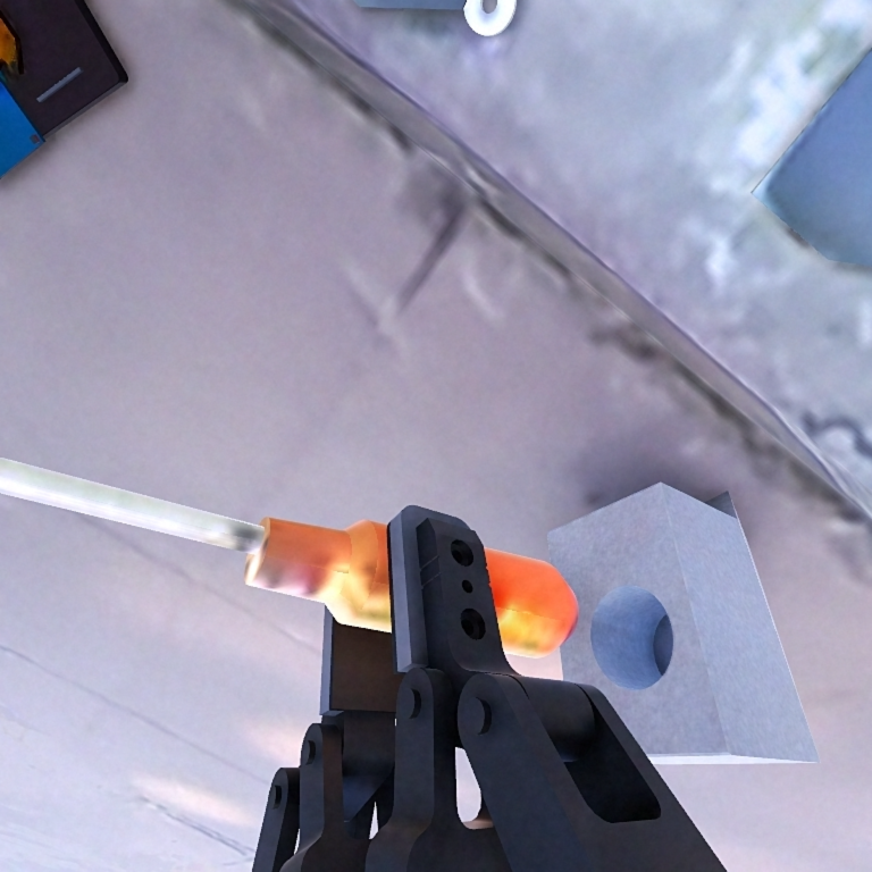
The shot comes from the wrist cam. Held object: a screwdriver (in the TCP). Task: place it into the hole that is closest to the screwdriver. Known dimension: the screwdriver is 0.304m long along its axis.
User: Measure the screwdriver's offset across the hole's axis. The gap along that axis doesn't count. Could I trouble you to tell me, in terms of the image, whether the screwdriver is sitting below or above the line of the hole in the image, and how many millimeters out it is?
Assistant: Above, 1.6 mm

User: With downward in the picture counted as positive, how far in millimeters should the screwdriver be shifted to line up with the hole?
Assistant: +1.6 mm

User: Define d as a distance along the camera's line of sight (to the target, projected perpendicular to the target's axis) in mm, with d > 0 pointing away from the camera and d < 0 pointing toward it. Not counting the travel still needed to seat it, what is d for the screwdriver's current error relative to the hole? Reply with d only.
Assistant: 11.0
